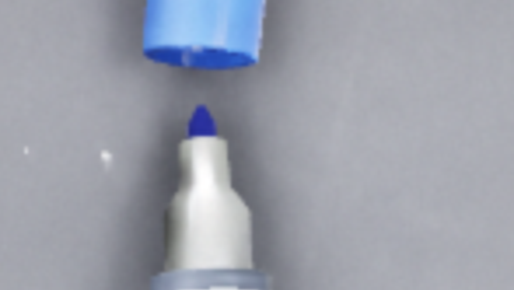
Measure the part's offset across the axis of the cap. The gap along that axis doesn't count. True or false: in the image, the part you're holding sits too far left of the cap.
False
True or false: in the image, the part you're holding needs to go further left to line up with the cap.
True
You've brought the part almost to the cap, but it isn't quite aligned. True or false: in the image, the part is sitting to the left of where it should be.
False
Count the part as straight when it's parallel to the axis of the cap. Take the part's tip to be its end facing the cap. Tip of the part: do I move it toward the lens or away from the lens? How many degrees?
Toward the lens, 11°
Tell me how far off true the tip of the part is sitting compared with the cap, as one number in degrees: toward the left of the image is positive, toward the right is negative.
8°
